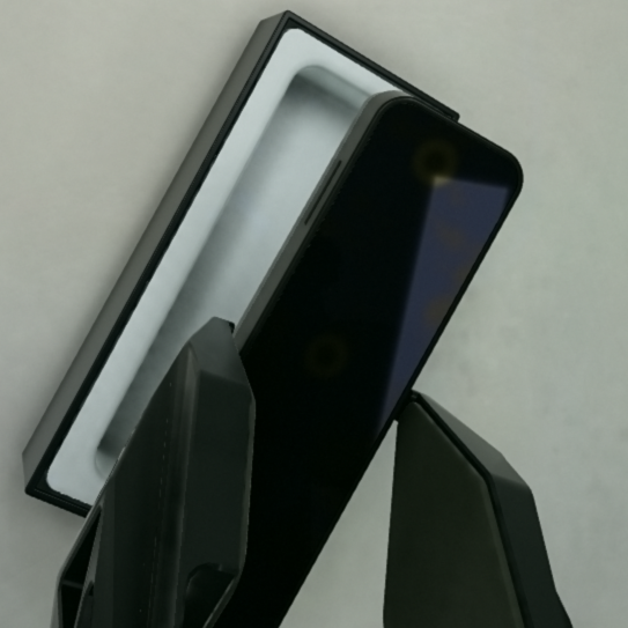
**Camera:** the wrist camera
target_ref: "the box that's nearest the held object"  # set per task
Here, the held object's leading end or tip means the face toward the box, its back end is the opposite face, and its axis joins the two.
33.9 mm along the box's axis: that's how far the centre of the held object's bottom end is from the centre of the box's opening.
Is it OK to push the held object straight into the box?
Not yet. Swing the held object's back end 9° to the right and 9° toward the top of the picture, pivoting on its leading end. Move the held object 2 mm to the right and 4 mm toward the top of the picture. Then guide it straight in.

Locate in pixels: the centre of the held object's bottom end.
(308, 339)

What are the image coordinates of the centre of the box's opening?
(264, 284)

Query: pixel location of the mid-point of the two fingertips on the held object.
(316, 366)

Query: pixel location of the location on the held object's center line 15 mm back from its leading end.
(324, 376)

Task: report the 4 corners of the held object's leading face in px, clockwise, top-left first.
(372, 82), (493, 151), (245, 594), (112, 539)

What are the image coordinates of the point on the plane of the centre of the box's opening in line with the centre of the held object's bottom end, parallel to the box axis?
(256, 303)
